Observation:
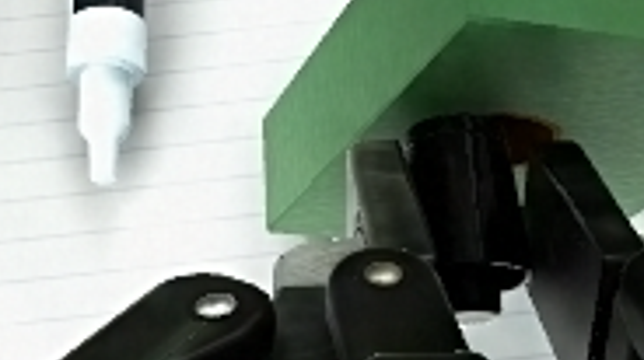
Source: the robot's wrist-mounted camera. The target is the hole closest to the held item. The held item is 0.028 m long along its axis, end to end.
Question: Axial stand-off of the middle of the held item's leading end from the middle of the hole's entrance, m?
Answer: 0.0021 m

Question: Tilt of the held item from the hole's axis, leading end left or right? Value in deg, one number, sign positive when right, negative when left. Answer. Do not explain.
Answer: 1

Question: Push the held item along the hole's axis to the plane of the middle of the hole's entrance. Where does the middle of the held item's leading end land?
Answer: (452, 120)

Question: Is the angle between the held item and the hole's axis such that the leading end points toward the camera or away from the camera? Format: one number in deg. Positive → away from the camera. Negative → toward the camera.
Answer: -1

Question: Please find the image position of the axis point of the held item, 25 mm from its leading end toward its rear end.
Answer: (468, 296)

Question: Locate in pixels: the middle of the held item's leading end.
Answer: (453, 132)

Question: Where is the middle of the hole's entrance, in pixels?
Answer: (482, 145)

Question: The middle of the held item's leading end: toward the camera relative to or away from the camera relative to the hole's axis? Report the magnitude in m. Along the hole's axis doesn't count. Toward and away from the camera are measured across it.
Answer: Toward, 0.0112 m

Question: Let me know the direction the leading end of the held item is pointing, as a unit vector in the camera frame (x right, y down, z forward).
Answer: [-0.01, -0.92, 0.40]

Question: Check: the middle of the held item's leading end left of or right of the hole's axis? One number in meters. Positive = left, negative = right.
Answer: 0.0041

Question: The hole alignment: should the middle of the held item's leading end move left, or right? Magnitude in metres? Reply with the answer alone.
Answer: Right, 0.0041 m
